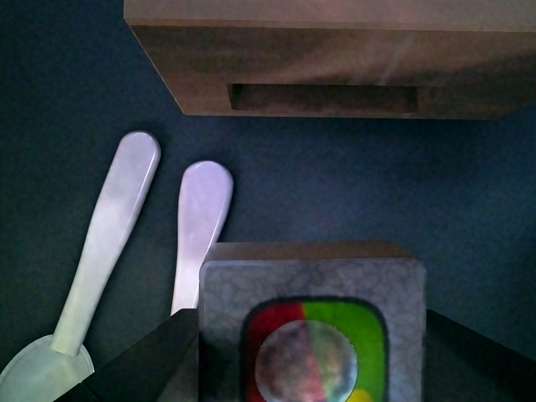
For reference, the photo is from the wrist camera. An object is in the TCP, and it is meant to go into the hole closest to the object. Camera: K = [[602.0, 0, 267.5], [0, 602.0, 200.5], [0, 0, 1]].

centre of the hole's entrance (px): (330, 99)
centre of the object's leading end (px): (307, 247)
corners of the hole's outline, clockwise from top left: (225, 83), (449, 86), (414, 113), (231, 110)
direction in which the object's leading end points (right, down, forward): [0.00, -1.00, -0.07]
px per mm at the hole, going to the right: 5.2
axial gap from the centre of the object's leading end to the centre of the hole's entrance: 28 mm
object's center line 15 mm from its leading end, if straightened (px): (307, 332)
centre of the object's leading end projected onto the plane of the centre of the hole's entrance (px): (309, 90)
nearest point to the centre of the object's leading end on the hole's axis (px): (329, 246)
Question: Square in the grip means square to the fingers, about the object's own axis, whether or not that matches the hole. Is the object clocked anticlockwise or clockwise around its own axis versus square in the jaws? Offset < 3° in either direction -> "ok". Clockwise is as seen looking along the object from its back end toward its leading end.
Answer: ok
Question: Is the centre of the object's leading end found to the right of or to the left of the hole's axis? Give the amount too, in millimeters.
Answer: 4 mm left
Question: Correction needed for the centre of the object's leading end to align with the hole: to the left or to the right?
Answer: right
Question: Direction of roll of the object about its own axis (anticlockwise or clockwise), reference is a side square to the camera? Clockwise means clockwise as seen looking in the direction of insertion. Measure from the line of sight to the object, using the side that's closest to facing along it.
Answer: clockwise
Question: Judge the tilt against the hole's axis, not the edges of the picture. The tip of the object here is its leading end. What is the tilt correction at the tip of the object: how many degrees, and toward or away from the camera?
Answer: 7° away from the camera
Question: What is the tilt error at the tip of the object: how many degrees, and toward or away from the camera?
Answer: 7° toward the camera
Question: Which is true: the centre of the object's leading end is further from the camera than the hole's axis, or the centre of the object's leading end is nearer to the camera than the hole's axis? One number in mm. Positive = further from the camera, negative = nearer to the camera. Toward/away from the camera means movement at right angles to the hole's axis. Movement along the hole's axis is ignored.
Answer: -8
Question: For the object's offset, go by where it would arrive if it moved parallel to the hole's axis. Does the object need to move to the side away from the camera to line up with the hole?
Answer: Yes
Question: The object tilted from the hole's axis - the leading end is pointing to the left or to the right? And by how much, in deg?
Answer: 0°
